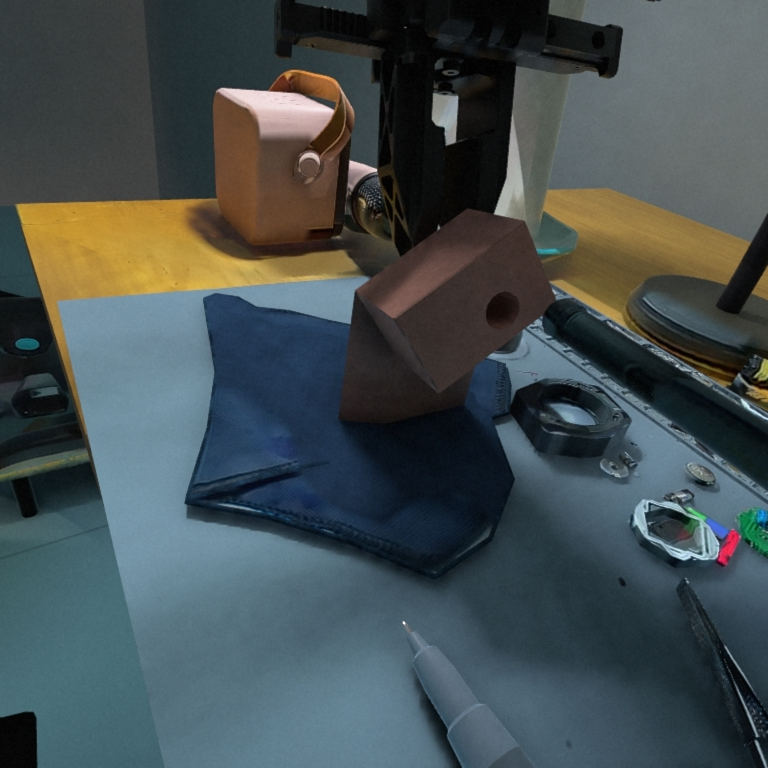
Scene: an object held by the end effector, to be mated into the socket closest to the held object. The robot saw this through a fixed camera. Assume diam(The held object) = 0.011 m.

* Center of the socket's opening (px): (502, 310)
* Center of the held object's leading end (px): (557, 315)
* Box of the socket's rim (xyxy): [485, 291, 519, 329]
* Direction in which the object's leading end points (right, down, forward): [-0.35, -0.50, 0.79]
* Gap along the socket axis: 18 mm
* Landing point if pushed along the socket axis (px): (519, 299)
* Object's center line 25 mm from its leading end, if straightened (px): (624, 344)

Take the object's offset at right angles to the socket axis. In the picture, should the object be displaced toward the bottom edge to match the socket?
Yes

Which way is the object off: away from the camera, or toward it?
away

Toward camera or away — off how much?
4 mm away from the camera.

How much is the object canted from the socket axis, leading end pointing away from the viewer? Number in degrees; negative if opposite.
-3
